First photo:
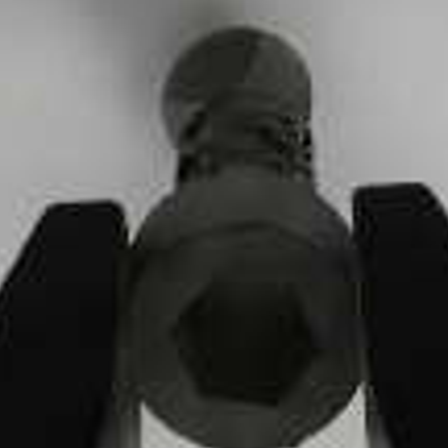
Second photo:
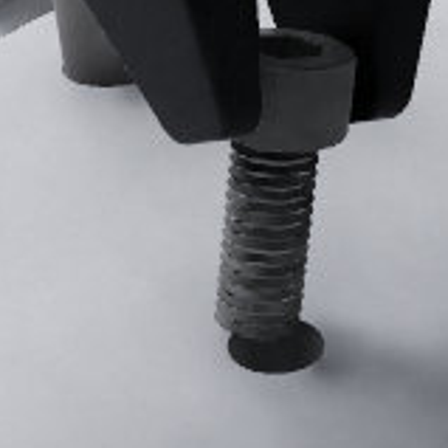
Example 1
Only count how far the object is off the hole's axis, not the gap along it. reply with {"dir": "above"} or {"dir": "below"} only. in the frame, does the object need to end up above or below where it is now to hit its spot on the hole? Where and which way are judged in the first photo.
{"dir": "above"}

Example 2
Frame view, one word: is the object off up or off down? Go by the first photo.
down

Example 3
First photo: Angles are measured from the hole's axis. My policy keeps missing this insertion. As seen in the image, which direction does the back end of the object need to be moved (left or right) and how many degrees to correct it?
Right, 13 degrees
